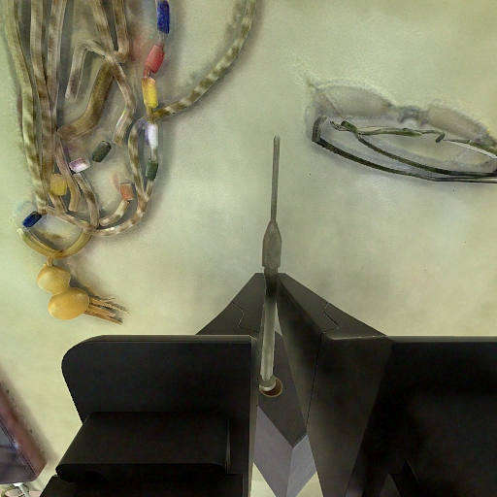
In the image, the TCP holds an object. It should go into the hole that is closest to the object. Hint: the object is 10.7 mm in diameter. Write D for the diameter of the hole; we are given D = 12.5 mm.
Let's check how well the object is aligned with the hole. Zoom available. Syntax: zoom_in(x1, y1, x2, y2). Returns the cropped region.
zoom_in(190, 340, 320, 470)
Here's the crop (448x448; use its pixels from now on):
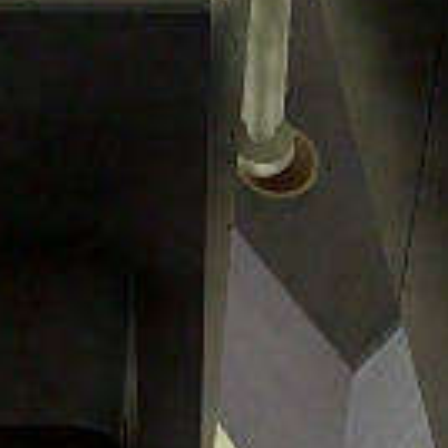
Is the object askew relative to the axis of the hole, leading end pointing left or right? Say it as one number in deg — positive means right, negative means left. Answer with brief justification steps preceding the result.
Leading end at (259, 153)
20 mm back along its center line: (264, 52)
If it were straight, that would be at (265, 52)
The difference has a component of 1.6 px left
At about 6.74 px/mm, that's 1.6 / 6.74 = 0.2 mm
Its tail end leans asin(0.2 / 20) = 1° that way, so its leading end points right
Answer: +1
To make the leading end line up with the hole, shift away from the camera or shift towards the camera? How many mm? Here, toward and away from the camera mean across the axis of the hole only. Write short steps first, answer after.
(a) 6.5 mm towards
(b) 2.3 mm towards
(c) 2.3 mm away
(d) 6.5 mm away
Leading end at (259, 153), hole at (276, 158)
Gap along the axis ≈ 8.1 mm
Pushed straight in, it lands at (257, 191)
Its miss has a component of 35.7 px towards the camera
Scale that way ≈ 5.48 px/mm
Offset = 35.7 / 5.48 = 6.5 mm
Answer: d
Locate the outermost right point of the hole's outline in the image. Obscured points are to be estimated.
(314, 163)
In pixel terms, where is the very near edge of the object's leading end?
(257, 182)
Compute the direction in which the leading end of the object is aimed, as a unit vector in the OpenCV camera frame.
[-0.01, 0.95, 0.32]
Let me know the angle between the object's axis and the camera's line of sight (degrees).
41 deg
